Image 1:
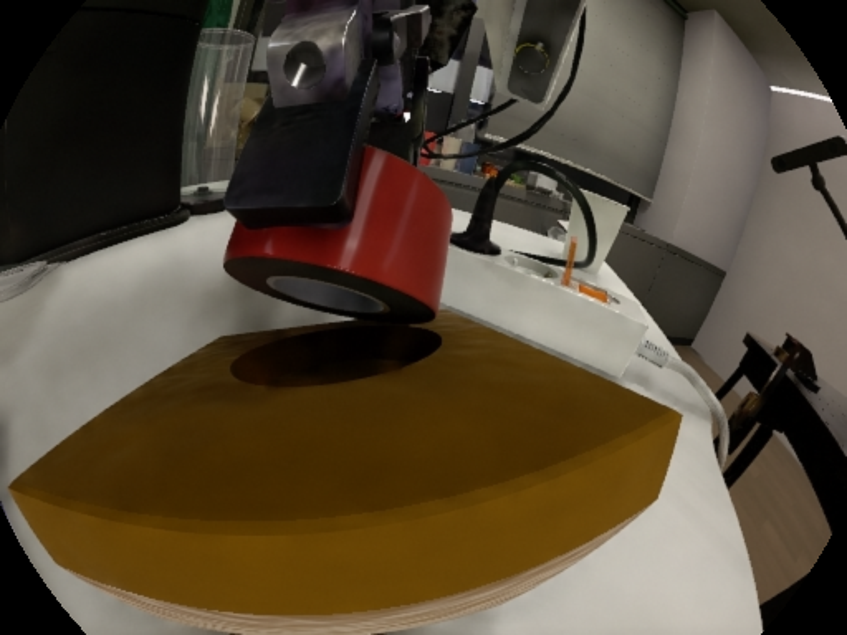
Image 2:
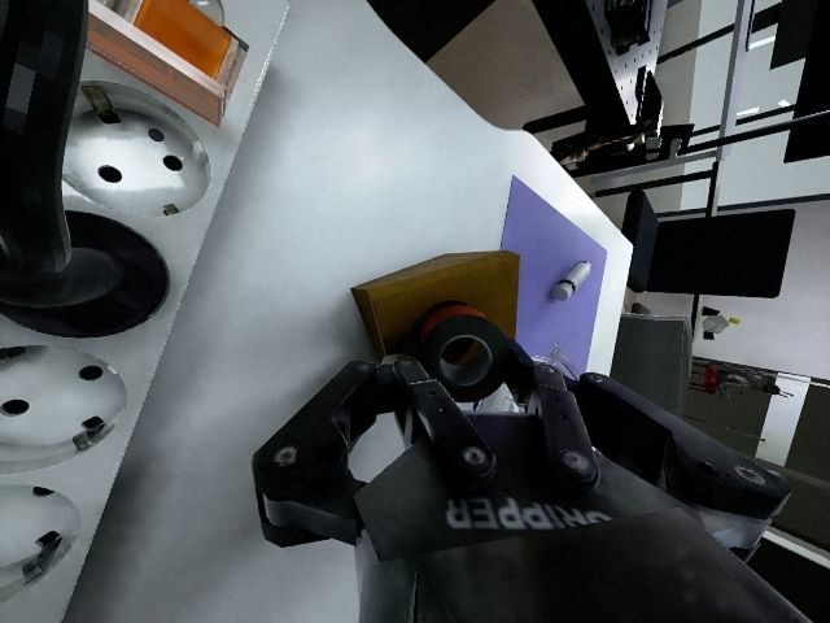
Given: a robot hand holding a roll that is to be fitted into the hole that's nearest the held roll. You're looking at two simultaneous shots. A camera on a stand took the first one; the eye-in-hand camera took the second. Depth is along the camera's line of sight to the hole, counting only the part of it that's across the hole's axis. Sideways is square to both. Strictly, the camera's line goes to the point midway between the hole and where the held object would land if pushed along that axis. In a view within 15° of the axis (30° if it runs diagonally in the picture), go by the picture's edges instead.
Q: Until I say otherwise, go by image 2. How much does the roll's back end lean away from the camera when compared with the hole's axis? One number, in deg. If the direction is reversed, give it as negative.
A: -25

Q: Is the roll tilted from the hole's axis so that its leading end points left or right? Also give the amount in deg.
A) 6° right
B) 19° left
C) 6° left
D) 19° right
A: A
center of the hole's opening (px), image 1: (334, 347)
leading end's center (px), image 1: (327, 297)
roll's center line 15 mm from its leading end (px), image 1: (342, 239)
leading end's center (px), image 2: (457, 345)
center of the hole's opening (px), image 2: (444, 336)
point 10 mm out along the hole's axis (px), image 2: (451, 344)
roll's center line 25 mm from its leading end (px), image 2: (464, 359)
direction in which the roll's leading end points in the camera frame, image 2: [0.00, -0.20, 0.98]
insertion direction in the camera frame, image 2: [-0.35, -0.44, 0.83]
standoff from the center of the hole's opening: 12.9 mm
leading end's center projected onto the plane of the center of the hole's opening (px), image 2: (448, 334)
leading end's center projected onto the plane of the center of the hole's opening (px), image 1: (334, 350)

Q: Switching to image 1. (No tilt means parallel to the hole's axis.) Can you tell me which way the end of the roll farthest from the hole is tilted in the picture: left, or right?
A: Right

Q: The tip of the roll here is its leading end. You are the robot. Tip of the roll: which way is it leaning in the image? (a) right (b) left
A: b
